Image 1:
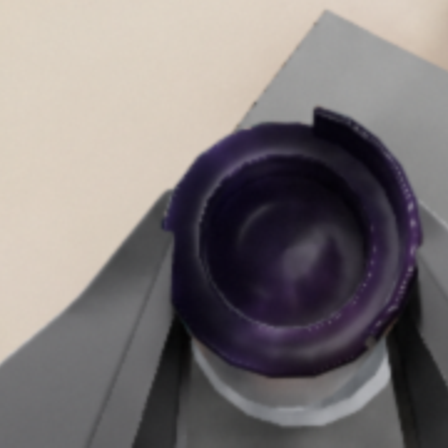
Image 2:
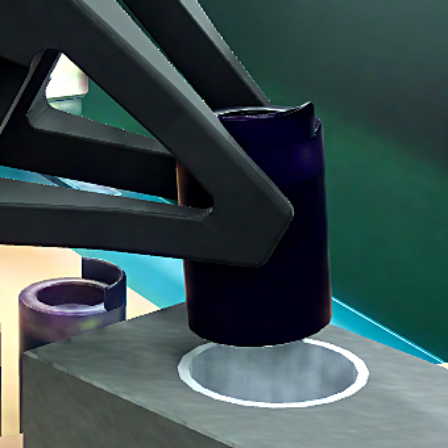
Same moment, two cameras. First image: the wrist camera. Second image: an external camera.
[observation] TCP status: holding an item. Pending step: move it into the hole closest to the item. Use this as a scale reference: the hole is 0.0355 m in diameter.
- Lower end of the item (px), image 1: (283, 305)
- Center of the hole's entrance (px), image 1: (296, 300)
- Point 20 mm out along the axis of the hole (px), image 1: (295, 265)
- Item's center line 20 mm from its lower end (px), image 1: (284, 279)
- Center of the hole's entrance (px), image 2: (273, 370)
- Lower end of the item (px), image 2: (260, 320)
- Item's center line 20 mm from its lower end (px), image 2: (254, 231)
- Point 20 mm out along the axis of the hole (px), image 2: (275, 281)
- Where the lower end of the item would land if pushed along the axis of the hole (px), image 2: (258, 364)
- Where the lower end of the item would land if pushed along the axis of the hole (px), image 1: (284, 320)
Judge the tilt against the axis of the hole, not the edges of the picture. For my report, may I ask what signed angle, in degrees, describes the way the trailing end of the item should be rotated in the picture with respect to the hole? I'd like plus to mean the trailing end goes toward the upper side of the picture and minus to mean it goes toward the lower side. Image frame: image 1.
+5°
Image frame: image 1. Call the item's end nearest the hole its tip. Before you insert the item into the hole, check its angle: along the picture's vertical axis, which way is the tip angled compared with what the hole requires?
Up
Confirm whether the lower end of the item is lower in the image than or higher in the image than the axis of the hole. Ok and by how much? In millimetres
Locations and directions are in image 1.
3.5 mm lower
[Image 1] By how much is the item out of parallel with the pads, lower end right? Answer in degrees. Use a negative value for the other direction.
0
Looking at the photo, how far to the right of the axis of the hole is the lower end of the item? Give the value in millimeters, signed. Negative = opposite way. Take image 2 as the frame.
-3.1
